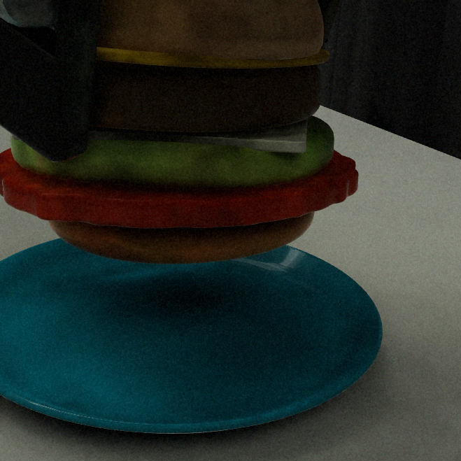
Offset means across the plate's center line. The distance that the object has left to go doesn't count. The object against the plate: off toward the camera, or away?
away
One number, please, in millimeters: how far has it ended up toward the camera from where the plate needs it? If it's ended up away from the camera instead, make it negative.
-6.2 mm
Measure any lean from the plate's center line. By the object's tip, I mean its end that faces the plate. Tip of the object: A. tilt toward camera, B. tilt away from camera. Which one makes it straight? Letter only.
B
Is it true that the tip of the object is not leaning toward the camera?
No
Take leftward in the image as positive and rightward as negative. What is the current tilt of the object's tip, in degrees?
-4°
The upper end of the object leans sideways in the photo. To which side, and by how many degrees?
Left, 4°
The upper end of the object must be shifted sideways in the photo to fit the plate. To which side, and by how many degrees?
Right, 4°
